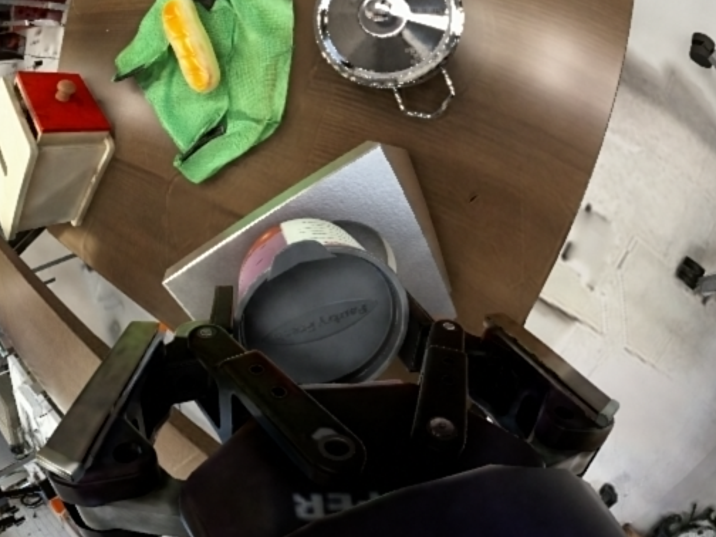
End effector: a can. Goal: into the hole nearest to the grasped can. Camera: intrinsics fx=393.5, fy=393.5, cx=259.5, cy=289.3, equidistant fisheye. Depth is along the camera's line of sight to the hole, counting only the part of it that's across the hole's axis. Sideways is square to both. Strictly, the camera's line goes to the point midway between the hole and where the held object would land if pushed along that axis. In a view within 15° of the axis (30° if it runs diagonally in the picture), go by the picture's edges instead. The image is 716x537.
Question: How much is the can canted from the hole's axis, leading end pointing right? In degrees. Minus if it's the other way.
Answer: 0.8

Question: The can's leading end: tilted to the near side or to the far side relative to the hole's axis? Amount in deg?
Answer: 1.2° to the far side

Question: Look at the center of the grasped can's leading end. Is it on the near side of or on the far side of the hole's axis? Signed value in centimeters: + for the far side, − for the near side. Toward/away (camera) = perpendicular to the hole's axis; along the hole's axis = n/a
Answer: -1.21

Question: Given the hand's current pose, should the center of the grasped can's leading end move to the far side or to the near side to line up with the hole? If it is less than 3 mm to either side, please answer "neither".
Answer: Far side

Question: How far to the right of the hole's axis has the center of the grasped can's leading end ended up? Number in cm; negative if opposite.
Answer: -1.38

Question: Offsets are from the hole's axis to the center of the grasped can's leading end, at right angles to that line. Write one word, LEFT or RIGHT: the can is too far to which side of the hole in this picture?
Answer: LEFT

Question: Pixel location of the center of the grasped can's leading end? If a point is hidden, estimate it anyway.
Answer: (302, 279)

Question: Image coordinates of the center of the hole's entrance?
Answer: (336, 283)

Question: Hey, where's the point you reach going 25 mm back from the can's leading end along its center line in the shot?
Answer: (311, 302)

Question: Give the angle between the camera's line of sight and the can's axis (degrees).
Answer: 24.7

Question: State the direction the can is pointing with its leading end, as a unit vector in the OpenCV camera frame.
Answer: [-0.05, -0.41, 0.91]

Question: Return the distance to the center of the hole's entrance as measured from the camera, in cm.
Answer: 19.8 cm

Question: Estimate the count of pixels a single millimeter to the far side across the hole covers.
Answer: 1.8

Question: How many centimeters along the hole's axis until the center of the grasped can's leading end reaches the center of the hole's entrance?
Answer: 0.29 cm

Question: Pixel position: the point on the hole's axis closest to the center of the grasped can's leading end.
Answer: (338, 285)

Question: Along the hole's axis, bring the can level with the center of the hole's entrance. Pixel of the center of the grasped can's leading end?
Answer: (301, 277)

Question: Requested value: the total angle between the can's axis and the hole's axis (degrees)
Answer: 1.5
